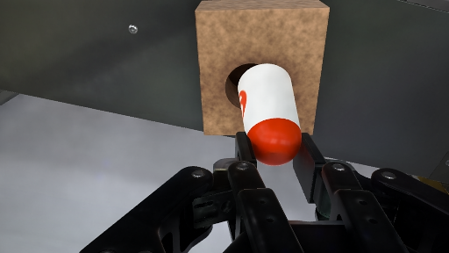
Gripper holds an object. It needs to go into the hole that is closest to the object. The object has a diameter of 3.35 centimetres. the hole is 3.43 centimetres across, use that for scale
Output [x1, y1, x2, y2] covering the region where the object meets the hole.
[170, 0, 370, 200]
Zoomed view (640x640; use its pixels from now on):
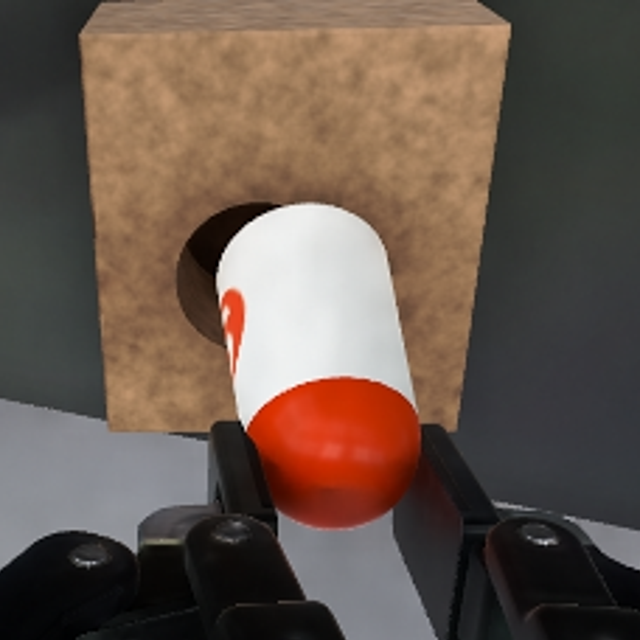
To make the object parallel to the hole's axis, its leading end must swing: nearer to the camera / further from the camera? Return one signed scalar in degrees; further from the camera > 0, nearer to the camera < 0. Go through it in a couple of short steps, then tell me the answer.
Leading end at (300, 268)
50 mm back along its center line: (334, 456)
If it were straight, that would be at (322, 392)
The difference has a component of 70.1 px further from the camera
At about 5.32 px/mm, that's 70.1 / 5.32 = 13.2 mm
Its rear end leans asin(13.2 / 50) = 15° that way, so its leading end points nearer to the camera
So: 15
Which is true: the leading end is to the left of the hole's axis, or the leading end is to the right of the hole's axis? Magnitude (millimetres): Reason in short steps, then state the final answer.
Leading end at (300, 268), hole at (257, 281)
Gap along the axis ≈ 9.4 mm
Pushed straight in, it lands at (297, 250)
Its miss has a component of 43.6 px to the right
Scale that way ≈ 4.82 px/mm
Offset = 43.6 / 4.82 = 9.0 mm
So: Right, 9.0 mm
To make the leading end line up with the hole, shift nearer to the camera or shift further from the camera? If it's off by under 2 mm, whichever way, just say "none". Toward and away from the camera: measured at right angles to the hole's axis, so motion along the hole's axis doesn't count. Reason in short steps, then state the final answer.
Leading end at (300, 268), hole at (257, 281)
Gap along the axis ≈ 9.4 mm
Pushed straight in, it lands at (297, 250)
Its miss has a component of 24.4 px nearer to the camera
Scale that way ≈ 4.45 px/mm
Offset = 24.4 / 4.45 = 5.5 mm
So: Further
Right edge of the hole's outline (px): (338, 269)
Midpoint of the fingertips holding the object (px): (321, 471)
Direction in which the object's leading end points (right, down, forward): [-0.02, -0.71, 0.70]
